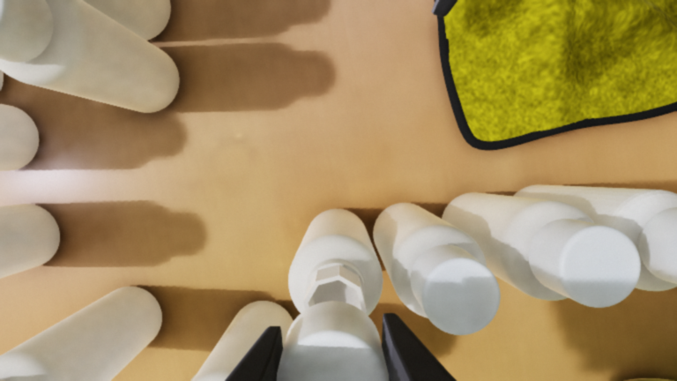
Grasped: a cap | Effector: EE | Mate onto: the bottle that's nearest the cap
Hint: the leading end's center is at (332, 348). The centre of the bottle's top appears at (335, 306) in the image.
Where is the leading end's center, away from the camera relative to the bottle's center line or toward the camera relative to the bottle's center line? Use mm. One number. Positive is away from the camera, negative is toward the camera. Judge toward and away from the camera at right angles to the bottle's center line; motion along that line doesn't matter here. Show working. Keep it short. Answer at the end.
Leading end at (332, 348), bottle at (335, 306)
Gap along the axis ≈ 25.5 mm
Pushed straight on, it lands at (334, 315)
Its miss has a component of 9.2 px away from the camera
Scale that way ≈ 3.1 px/mm
Offset = 9.2 / 3.1 = 3.0 mm
Final answer: 3.0
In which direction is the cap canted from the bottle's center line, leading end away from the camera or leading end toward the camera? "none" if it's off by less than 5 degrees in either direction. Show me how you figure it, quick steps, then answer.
If it were straight, the cap would be seen about 23° from end-on
It's seen about 21° from end-on
Its rear end leans 23 - 21 = 2° toward the camera, so its leading end points away from the camera
Final answer: none
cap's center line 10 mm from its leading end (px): (332, 364)
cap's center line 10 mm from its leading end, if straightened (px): (332, 364)
